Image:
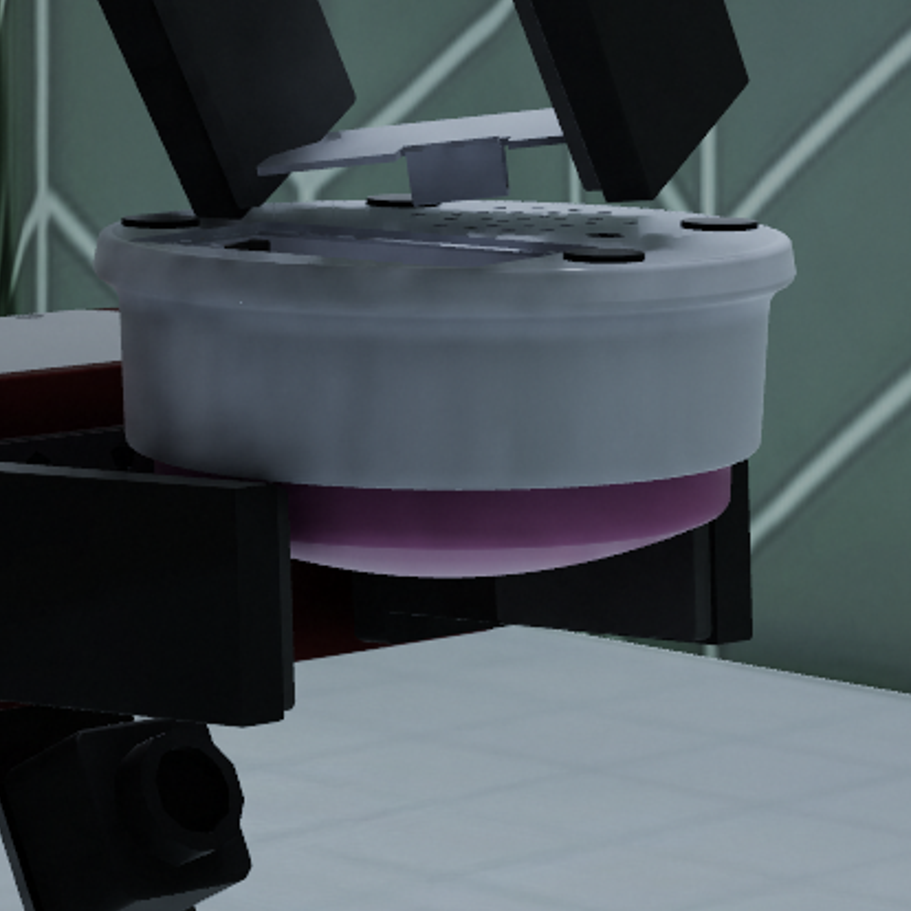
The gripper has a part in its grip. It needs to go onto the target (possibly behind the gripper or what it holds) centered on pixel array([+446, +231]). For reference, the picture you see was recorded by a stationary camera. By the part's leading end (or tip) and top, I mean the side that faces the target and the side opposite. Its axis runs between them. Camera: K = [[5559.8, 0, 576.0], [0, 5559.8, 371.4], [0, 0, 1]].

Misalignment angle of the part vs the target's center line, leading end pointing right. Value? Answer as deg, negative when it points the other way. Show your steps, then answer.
Leading end at (461, 200)
10 mm back along its center line: (451, 121)
If it were straight, that would be at (463, 120)
The difference has a component of 11.6 px left
At about 8.05 px/mm, that's 11.6 / 8.05 = 1.4 mm
Its top leans asin(1.4 / 10) = 8° that way, so its leading end points right
Answer: +8

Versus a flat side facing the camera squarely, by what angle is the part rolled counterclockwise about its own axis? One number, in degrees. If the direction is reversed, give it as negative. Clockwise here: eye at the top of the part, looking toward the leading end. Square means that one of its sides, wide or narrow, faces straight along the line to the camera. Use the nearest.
-10

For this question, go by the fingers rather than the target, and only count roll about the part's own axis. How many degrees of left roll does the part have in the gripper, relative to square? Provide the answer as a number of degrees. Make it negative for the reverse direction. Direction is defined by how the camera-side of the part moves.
-25

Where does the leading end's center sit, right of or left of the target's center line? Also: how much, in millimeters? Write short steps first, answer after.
Leading end at (461, 200), target at (446, 231)
Gap along the axis ≈ 3.6 mm
Pushed straight on, it lands at (461, 229)
Its miss has a component of 14.7 px right
Scale that way ≈ 8.05 px/mm
Offset = 14.7 / 8.05 = 1.8 mm
Answer: Right, 1.8 mm
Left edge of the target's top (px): (98, 225)
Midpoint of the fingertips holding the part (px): (468, 146)
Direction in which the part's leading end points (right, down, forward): [0.12, 0.98, 0.16]
